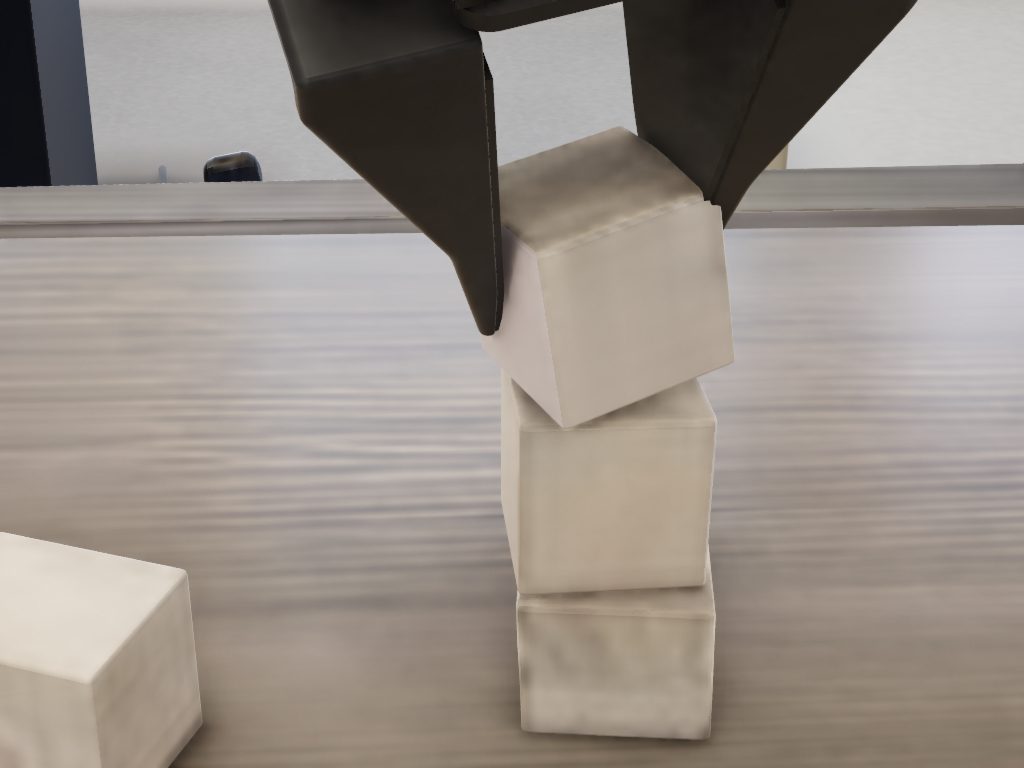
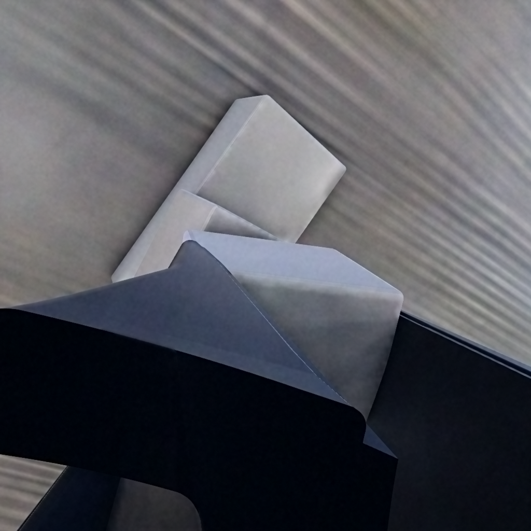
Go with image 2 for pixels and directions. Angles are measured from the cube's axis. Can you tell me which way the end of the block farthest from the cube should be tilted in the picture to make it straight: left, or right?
Right
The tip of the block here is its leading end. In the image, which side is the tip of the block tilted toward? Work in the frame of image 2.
Right
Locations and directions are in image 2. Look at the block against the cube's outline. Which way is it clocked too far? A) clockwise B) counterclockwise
B
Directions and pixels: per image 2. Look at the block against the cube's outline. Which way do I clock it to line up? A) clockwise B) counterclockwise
A
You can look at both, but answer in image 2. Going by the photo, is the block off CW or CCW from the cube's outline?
It's off 19.6° CCW.
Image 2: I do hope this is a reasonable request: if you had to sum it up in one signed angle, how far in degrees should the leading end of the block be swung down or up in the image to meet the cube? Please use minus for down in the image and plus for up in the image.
+1.7°
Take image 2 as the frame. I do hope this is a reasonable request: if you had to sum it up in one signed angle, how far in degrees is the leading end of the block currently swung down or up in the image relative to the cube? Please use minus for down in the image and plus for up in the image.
-1.7°
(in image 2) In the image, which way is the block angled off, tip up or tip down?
Tip down
